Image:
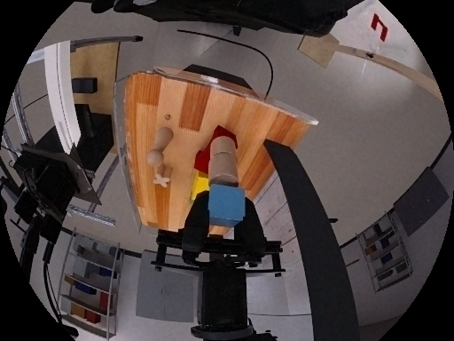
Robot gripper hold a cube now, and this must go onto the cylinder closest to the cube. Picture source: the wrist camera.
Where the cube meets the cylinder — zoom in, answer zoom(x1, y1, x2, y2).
zoom(160, 140, 260, 240)
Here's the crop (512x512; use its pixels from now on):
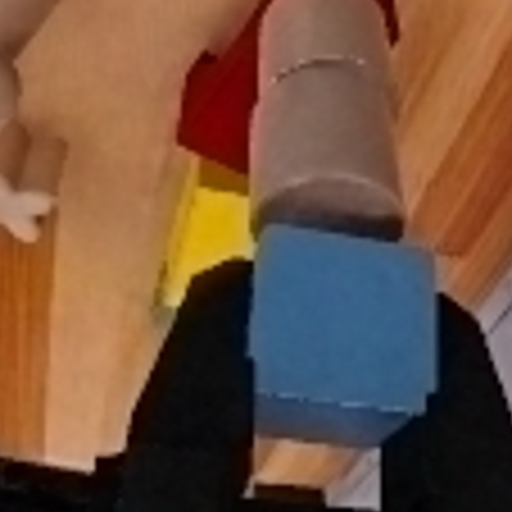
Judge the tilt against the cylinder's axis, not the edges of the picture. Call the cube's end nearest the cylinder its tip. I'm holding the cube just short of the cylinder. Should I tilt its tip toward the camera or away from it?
Away from the camera.
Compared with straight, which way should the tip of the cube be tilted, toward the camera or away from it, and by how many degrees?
Away from the camera, 12°
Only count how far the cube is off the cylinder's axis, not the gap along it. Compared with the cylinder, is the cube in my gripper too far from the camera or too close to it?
It's too far from the camera.
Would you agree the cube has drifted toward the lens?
No
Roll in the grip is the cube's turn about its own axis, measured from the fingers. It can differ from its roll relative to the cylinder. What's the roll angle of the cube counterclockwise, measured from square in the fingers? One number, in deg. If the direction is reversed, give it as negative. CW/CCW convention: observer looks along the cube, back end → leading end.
-1
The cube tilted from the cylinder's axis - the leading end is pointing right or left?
Right
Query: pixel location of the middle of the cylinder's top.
(328,232)
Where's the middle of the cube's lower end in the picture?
(330,270)
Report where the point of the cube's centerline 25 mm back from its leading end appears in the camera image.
(322,404)
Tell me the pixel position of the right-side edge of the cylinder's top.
(407,227)
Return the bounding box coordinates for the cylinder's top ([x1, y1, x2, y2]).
[249, 176, 405, 280]
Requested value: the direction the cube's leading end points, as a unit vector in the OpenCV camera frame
[0.05, -0.83, 0.55]
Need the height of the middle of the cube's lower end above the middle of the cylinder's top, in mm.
4.5 mm
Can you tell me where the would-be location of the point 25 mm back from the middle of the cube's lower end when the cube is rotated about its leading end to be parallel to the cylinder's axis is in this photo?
(338,392)
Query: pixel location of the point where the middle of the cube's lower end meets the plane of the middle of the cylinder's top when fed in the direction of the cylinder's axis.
(329,251)
